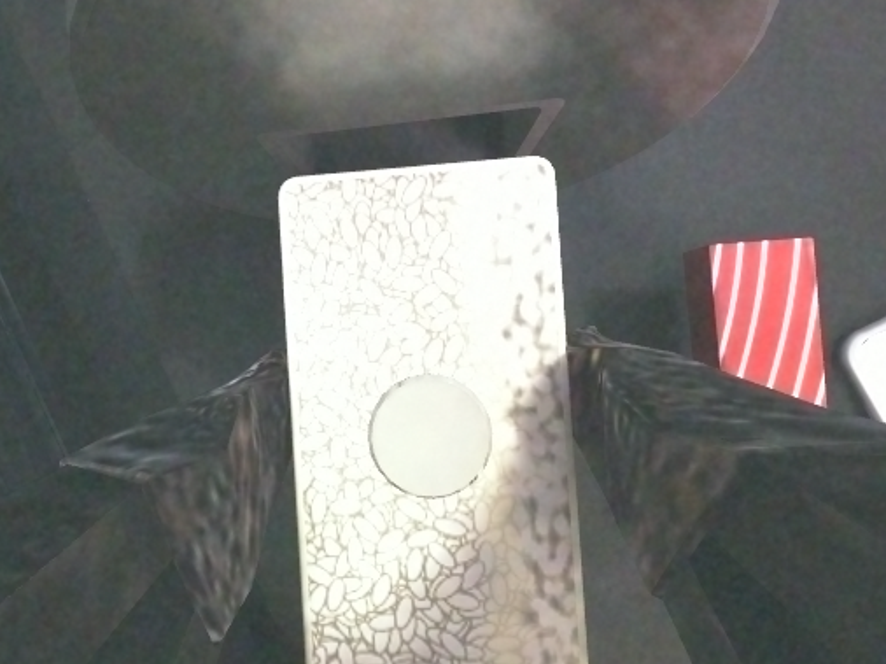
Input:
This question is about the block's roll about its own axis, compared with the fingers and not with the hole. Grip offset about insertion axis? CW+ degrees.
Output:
+4°
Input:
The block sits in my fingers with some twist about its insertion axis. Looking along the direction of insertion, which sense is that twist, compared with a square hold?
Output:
Clockwise
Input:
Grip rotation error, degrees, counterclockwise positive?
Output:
-4°
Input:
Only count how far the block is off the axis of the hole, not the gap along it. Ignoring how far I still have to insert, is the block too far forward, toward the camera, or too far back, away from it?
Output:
It's too far forward.
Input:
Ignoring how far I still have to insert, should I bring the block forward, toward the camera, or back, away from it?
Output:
I should bring it back.
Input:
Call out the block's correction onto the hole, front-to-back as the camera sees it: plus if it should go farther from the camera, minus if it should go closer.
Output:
+6.3 mm
